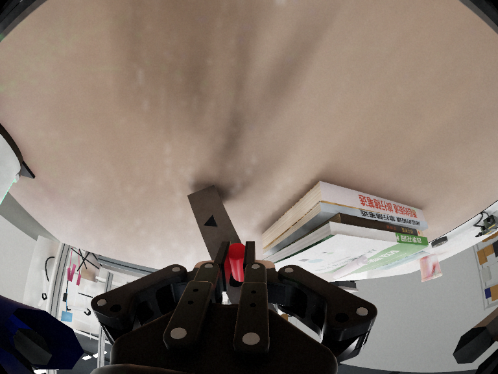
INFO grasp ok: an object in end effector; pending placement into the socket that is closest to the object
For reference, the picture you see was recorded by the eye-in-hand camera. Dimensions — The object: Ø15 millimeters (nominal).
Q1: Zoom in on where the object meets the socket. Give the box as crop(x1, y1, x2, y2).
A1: crop(190, 240, 290, 340)
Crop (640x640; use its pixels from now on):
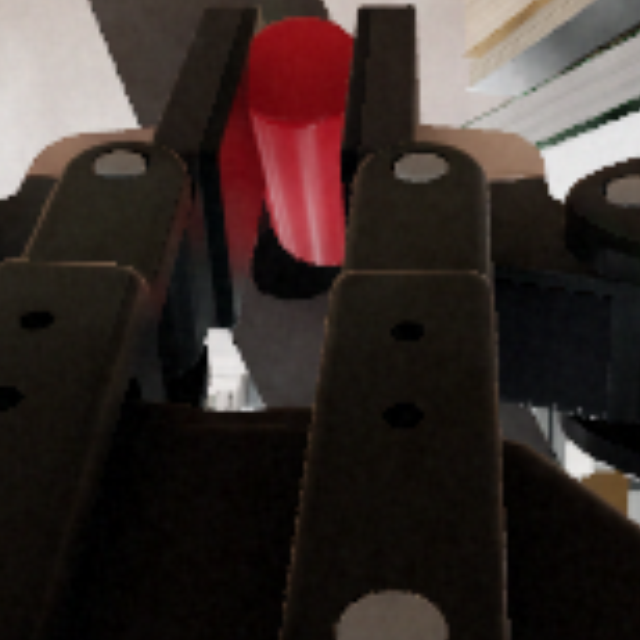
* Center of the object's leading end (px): (330, 220)
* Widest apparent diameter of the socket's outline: 127 px
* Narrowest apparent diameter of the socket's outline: 118 px
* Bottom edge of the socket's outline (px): (293, 301)
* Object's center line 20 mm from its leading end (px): (317, 151)
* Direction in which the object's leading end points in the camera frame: [0.05, 0.76, 0.65]
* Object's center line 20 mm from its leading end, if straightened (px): (320, 192)
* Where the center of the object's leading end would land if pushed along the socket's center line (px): (331, 225)
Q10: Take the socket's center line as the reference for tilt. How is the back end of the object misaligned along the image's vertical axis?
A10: Tilted up
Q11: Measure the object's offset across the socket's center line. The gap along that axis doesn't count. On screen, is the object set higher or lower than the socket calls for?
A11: higher
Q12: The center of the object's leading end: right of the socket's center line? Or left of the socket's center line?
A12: Right
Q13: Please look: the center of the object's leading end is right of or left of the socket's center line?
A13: Right
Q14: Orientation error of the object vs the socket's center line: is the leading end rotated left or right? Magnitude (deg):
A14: 2° right
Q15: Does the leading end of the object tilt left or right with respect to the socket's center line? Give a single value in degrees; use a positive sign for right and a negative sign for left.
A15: 2
